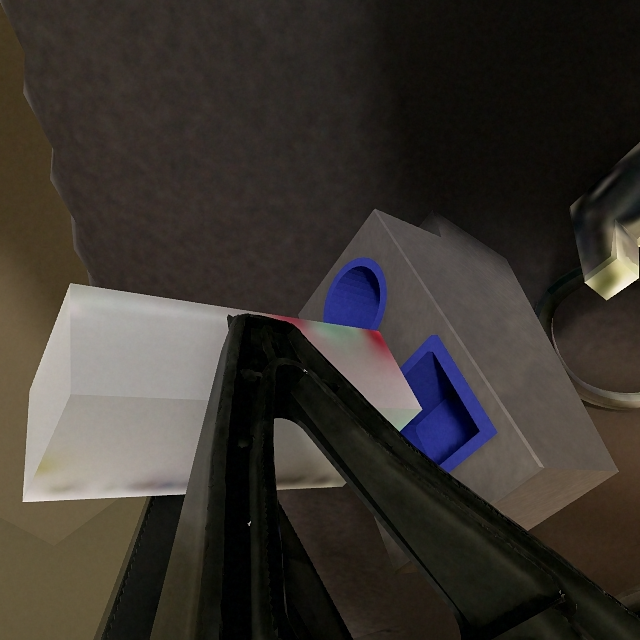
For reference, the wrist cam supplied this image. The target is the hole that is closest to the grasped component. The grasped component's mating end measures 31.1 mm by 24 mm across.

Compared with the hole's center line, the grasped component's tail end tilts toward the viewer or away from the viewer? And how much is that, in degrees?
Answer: Toward, 2 deg

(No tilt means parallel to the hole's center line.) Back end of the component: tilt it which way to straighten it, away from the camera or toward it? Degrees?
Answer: Away from the camera, 2°

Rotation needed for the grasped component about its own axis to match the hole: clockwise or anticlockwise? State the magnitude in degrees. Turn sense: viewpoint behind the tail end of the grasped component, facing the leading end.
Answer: Clockwise, 1 deg

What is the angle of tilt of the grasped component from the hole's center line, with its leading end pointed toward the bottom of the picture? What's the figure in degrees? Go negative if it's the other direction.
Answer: -1

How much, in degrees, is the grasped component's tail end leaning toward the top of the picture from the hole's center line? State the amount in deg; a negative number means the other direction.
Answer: -1

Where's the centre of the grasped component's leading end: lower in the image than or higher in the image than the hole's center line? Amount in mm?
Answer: Higher, 3.1 mm

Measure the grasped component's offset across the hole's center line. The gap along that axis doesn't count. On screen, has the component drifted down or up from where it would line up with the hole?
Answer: Up

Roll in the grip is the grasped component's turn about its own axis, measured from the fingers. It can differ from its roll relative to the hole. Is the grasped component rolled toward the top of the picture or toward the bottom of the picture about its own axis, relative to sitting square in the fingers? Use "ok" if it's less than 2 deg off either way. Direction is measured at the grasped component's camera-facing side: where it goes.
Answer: ok

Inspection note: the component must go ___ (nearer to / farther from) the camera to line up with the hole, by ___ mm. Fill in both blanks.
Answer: Nearer to, 2.5 mm
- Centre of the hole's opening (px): (412, 426)
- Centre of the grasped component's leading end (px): (359, 407)
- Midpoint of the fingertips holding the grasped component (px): (231, 380)
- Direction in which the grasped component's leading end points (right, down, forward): [0.79, 0.18, 0.59]
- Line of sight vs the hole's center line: 44 deg
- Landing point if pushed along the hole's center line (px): (405, 412)
